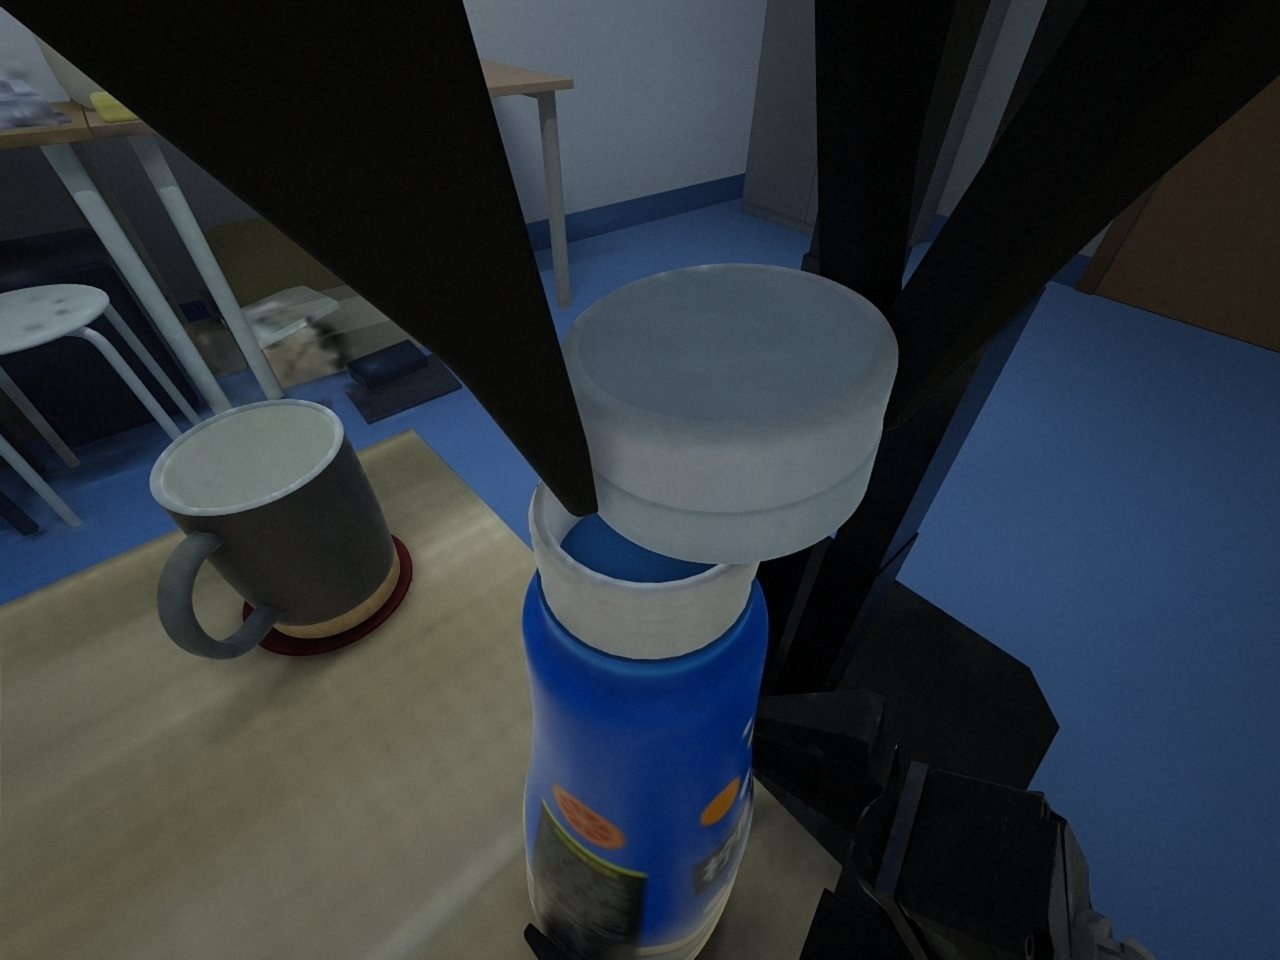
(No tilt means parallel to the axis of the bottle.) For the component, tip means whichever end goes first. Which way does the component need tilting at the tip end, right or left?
Left
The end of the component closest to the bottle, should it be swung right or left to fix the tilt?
It should be swung left.
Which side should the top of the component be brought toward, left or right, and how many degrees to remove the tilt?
Right, 6°
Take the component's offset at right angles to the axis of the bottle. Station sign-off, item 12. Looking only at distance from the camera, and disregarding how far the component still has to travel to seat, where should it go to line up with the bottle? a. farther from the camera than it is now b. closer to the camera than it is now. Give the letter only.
b
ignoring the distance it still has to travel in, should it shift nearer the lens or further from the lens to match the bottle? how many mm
nearer the lens, 5 mm
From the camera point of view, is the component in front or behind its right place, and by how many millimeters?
Behind, 5 mm
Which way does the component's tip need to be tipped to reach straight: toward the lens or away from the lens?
Toward the lens, by 2°.
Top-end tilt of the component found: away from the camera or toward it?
The top end is tilted 2° toward the camera.
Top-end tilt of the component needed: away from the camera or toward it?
The top end needs tilting 2° away from the camera.
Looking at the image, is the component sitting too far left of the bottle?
No
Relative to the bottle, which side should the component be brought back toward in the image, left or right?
Left
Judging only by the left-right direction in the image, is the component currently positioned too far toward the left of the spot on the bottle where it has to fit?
No
